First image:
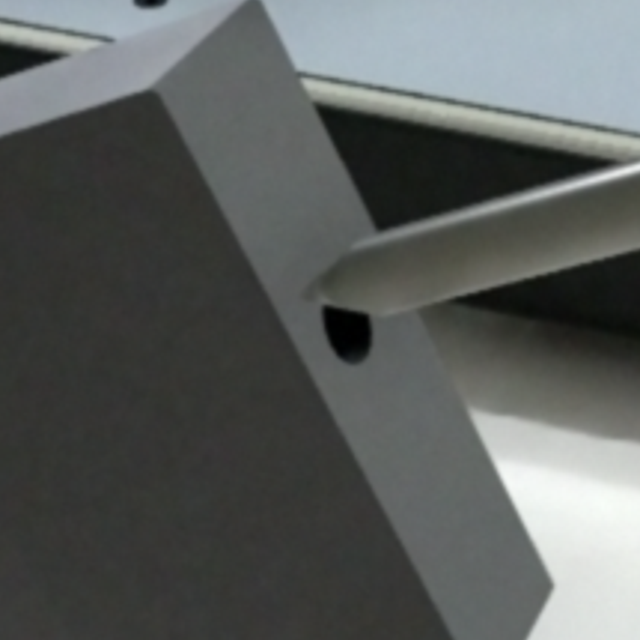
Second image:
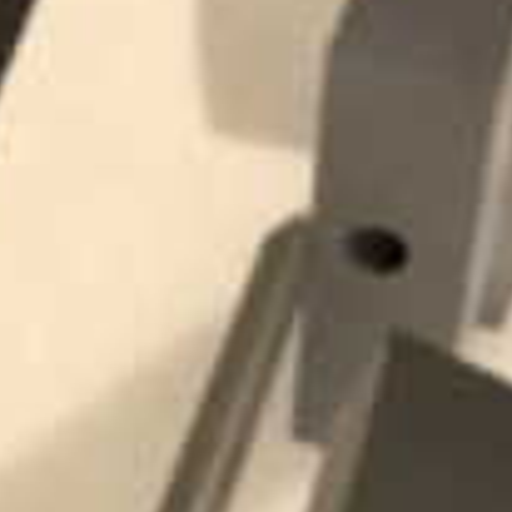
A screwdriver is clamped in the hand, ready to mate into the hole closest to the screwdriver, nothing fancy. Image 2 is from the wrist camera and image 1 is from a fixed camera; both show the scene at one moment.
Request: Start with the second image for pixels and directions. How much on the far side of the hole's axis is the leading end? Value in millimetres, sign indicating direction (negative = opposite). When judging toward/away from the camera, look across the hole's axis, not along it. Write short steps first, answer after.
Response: The second image: leading end at (307, 205), hole at (376, 250)
The first image: leading end at (294, 298), hole at (347, 324)
Let g be the gap along the axis, d the offset away from the second image's camera, and s the offset to the right in the second image
s ≈ -8.0 mm
In the second image it looks -2.1 mm out along the axis: 0.71 g + 0.7 d + 0.02 s = -2.1
In the first image it looks -2.6 mm across the axis (down is positive): 0.97 d - 0.25 s = -2.6
Solving: g = 1.9 mm, d = -4.7 mm
=> -4.7

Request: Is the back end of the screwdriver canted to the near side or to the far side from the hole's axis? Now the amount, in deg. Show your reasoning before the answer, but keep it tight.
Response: Leading end at (307, 205)
30 mm back along its center line: (223, 423)
If it were straight, that would be at (226, 428)
The difference has a component of 4.5 px to the near side
At about 7.12 px/mm, that's 4.5 / 7.12 = 0.6 mm
Its back end leans asin(0.6 / 30) = 1° that way, so its leading end points to the far side
=> near side, 1°
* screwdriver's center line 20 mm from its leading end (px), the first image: (532, 233)
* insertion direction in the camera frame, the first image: [-0.89, 0.15, 0.44]
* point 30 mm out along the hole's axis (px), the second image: (305, 474)
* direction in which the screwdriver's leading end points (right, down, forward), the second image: [0.32, -0.62, 0.72]
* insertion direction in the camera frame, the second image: [0.31, -0.64, 0.70]
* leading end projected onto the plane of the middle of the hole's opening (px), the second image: (312, 192)
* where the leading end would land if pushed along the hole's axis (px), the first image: (271, 303)

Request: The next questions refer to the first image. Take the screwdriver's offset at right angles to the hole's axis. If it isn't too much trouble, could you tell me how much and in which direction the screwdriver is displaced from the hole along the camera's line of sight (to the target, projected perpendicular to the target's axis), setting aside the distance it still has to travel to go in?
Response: 8.9 mm toward the camera

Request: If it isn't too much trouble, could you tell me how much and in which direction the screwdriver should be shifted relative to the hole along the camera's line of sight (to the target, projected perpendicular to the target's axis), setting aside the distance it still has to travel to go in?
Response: 8.9 mm away from the camera
